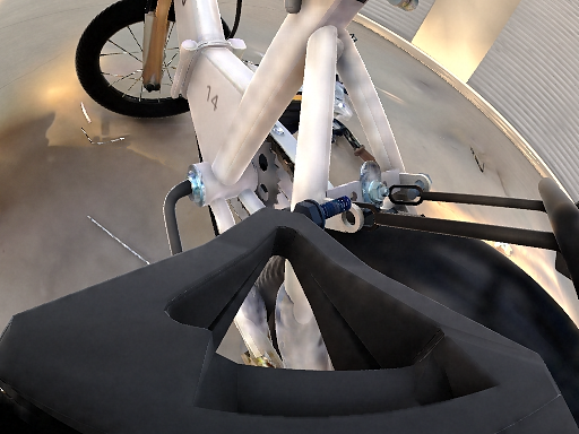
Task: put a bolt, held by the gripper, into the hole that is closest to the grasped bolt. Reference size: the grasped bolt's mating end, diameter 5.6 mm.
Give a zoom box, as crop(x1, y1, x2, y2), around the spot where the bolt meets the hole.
crop(280, 120, 400, 240)
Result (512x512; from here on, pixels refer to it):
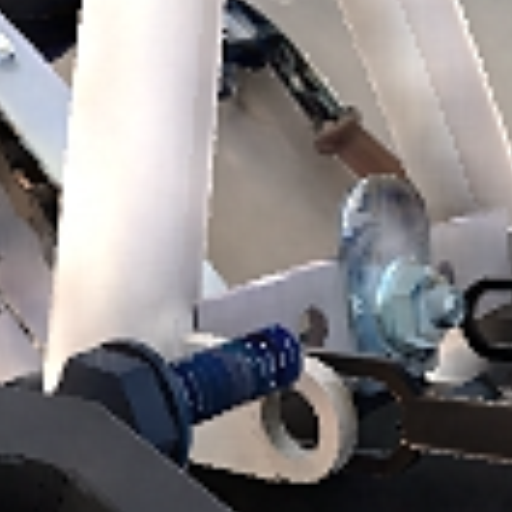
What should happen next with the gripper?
Shift the bolt 6.1 mm toward the bottom of the picture and 6.7 mm away from the viewer. Then guide it straight in.
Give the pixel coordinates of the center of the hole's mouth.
(290, 423)
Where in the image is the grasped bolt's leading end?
(278, 356)
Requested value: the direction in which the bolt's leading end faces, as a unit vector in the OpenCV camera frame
[0.77, -0.28, 0.57]
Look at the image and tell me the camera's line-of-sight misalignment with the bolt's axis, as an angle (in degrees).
43°
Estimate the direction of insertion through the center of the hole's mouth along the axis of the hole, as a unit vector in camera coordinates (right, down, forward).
[0.77, -0.27, 0.58]
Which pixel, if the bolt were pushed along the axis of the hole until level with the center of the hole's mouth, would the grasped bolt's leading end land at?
(314, 342)
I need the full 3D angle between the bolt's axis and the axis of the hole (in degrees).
1°
